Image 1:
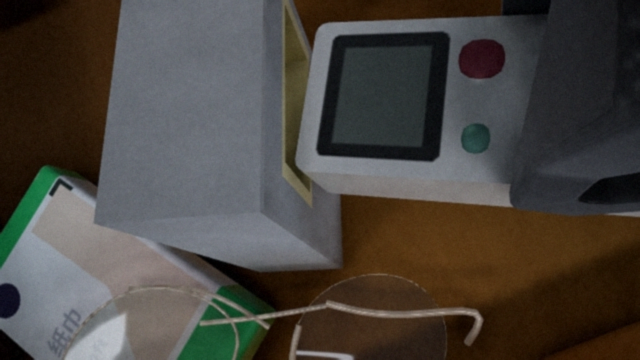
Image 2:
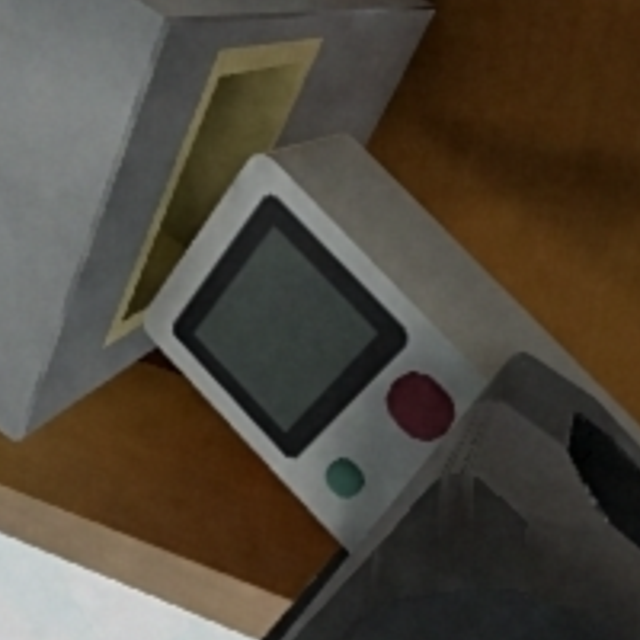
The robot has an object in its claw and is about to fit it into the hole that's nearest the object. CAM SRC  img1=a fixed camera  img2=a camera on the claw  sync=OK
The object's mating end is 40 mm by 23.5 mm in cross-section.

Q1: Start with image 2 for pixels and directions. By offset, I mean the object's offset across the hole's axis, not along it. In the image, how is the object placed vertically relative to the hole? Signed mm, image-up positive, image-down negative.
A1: -2.7 mm
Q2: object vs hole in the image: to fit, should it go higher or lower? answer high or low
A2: high
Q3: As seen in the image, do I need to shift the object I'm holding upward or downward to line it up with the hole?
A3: upward
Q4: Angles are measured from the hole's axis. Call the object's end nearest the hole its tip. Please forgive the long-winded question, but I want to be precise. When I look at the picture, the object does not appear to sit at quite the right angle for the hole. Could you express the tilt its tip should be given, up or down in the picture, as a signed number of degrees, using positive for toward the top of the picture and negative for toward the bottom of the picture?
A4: -12°
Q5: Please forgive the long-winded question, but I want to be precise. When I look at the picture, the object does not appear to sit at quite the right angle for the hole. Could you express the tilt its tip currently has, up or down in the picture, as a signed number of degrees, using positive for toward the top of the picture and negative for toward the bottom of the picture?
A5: +12°
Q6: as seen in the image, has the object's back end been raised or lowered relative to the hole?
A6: it's been lowered.
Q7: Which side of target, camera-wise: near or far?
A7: Far.
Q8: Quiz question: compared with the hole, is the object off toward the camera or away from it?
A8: Away from it
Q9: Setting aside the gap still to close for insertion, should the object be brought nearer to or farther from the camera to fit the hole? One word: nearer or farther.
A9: nearer
